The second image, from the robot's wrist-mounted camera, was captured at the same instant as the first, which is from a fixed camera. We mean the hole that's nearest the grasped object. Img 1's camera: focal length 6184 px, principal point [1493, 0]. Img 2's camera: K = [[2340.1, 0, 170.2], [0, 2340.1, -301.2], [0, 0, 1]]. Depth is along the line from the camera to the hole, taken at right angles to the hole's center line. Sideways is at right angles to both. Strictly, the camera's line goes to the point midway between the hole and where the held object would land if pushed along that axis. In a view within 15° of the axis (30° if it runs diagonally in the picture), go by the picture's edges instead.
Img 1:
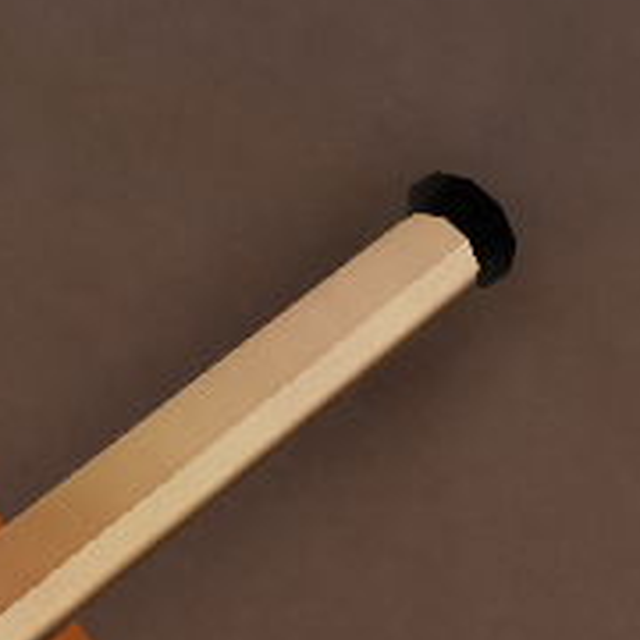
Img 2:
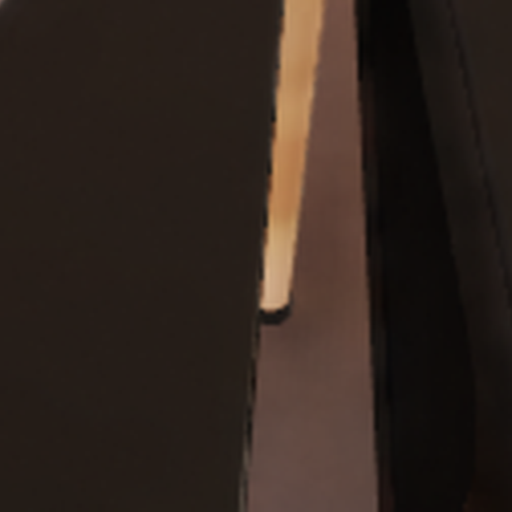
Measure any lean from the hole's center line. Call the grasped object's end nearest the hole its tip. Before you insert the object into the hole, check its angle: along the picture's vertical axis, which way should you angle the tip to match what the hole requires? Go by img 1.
Up
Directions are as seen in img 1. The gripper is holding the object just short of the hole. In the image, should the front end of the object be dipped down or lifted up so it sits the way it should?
up
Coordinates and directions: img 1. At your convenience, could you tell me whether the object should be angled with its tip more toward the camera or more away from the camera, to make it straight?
Toward
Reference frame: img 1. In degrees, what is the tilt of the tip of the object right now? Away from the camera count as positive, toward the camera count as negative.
+3.0°
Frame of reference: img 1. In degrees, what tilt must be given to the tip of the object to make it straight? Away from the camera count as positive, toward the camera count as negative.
-3.0°
